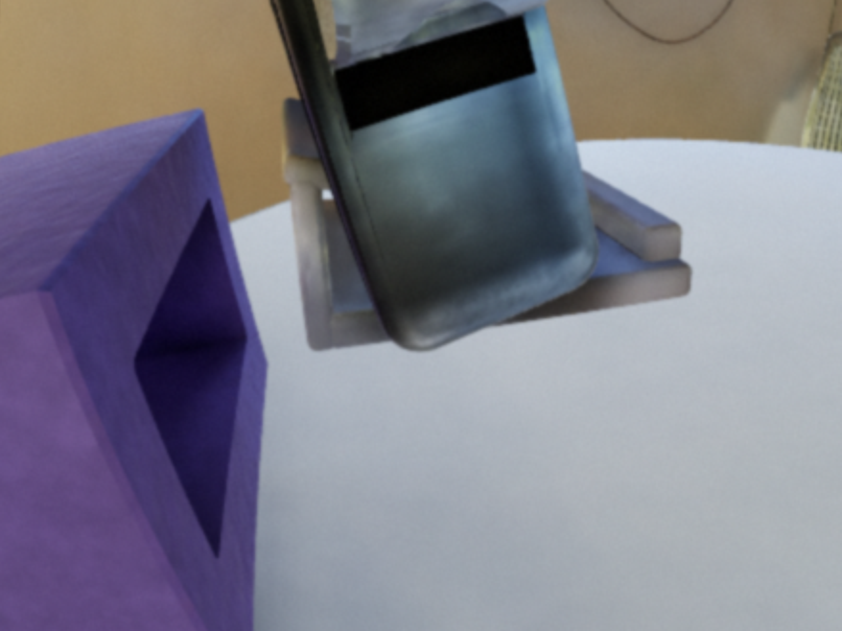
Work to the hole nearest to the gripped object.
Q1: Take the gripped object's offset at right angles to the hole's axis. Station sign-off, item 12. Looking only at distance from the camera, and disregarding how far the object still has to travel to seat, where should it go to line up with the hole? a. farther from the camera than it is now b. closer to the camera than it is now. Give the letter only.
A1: b
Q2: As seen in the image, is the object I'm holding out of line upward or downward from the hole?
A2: upward
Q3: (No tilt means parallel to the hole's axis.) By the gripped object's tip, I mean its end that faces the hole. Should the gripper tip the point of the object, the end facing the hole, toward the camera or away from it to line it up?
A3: Away from it
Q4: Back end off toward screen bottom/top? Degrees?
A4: Toward screen bottom, 5°
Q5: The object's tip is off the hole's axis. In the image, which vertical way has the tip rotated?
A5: Up
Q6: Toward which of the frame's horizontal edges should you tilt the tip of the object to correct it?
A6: Toward the bottom edge
